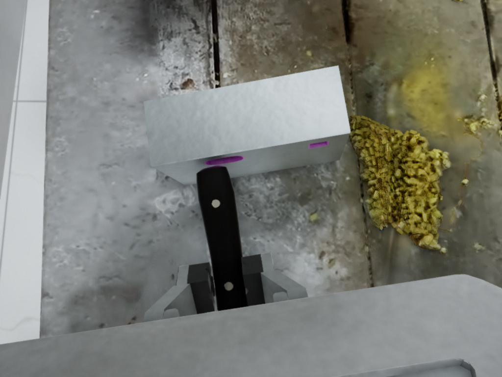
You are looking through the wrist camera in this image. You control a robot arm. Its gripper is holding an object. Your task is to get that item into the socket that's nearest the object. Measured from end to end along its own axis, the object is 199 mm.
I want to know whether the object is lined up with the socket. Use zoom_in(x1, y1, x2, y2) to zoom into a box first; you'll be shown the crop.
zoom_in(120, 110, 290, 280)
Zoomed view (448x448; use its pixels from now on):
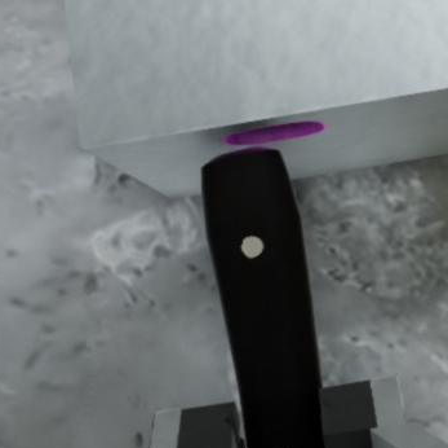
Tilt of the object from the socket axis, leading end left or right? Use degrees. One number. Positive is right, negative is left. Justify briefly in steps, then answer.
Leading end at (243, 150)
30 mm back along its center line: (264, 305)
If it were straight, that would be at (263, 305)
The difference has a component of 1.2 px right
At about 5.3 px/mm, that's 1.2 / 5.3 = 0.2 mm
Its rear end leans asin(0.2 / 30) = 0° that way
So: 0
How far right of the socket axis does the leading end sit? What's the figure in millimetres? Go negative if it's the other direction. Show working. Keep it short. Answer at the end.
Leading end at (243, 150), socket at (274, 133)
Gap along the axis ≈ 2.5 mm
Pushed straight in, it lands at (241, 138)
Its miss has a component of 33.3 px left
Scale that way ≈ 5.17 px/mm
Offset = 33.3 / 5.17 = 6.4 mm
So: -6.4
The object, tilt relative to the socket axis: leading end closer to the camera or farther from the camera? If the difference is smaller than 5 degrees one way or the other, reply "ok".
ok
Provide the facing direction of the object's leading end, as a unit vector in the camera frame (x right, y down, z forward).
[-0.15, -0.98, 0.14]
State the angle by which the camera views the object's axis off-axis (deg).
78 degrees
